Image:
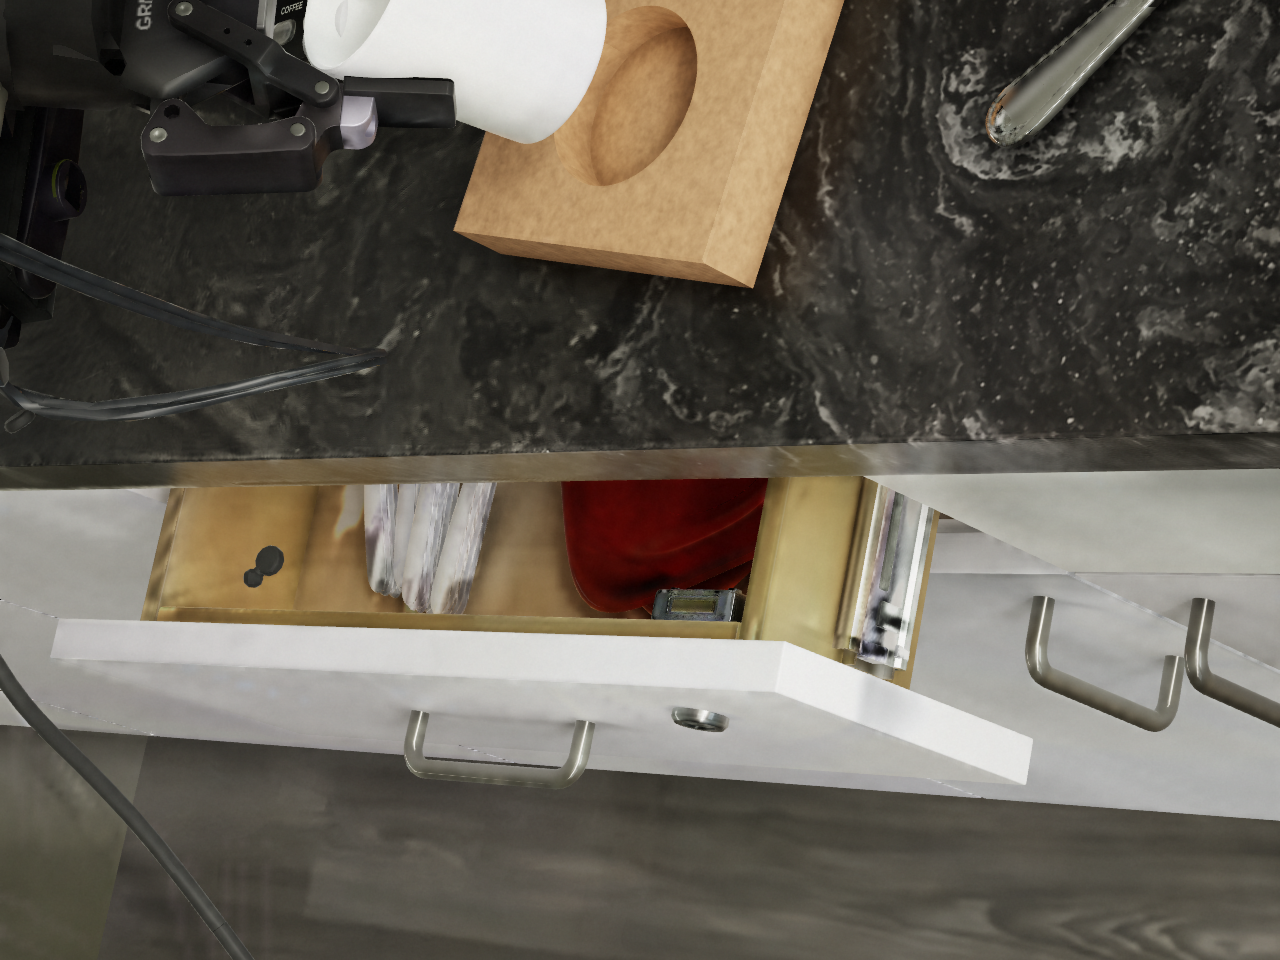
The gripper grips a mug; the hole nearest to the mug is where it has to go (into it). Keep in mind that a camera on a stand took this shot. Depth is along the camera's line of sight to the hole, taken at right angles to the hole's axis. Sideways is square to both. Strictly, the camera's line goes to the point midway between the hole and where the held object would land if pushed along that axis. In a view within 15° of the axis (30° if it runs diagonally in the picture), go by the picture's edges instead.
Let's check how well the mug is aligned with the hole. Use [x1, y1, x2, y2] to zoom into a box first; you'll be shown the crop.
[270, 0, 760, 490]
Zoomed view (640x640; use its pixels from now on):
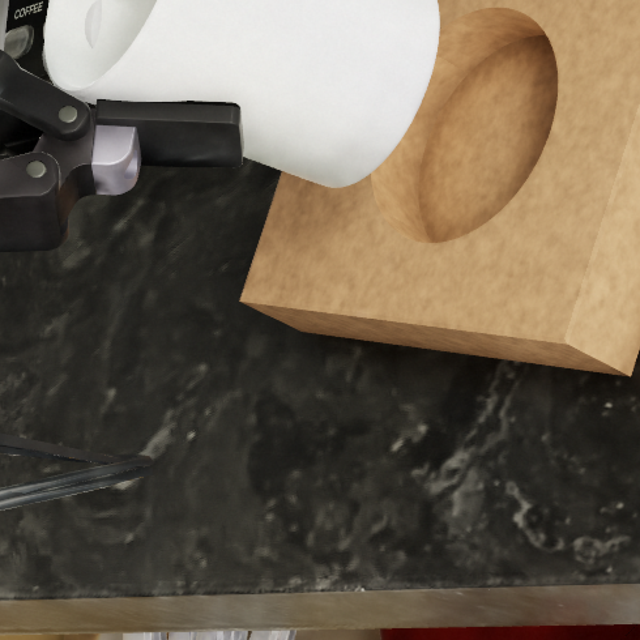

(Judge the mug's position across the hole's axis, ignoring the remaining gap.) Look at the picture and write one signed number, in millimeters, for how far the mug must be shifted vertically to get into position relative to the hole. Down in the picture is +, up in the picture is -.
-1.1 mm

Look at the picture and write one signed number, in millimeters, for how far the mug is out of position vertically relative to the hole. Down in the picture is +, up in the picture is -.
+1.1 mm

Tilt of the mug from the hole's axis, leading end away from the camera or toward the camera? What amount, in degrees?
Toward, 12 degrees
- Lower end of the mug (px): [375, 80]
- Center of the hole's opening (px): [462, 124]
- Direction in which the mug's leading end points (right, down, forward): [0.80, 0.28, 0.52]
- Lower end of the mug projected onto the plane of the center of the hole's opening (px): [461, 128]
